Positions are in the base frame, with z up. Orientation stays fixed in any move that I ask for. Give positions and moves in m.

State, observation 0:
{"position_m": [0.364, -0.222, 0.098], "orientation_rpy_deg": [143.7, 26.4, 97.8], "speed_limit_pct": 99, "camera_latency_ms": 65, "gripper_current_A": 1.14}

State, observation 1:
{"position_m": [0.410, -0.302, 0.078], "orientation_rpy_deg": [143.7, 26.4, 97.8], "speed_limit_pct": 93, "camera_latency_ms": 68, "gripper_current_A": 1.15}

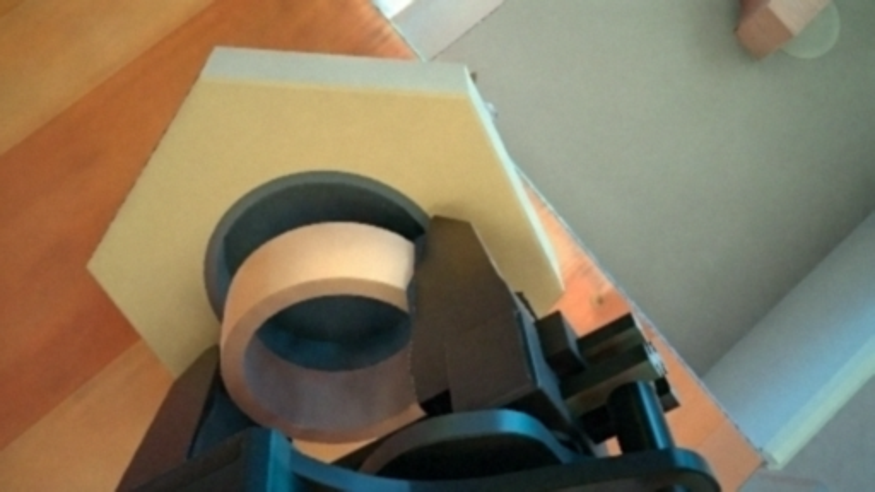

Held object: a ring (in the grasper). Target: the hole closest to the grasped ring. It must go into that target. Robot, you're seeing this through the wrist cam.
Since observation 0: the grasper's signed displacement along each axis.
[0.046, -0.080, -0.020]
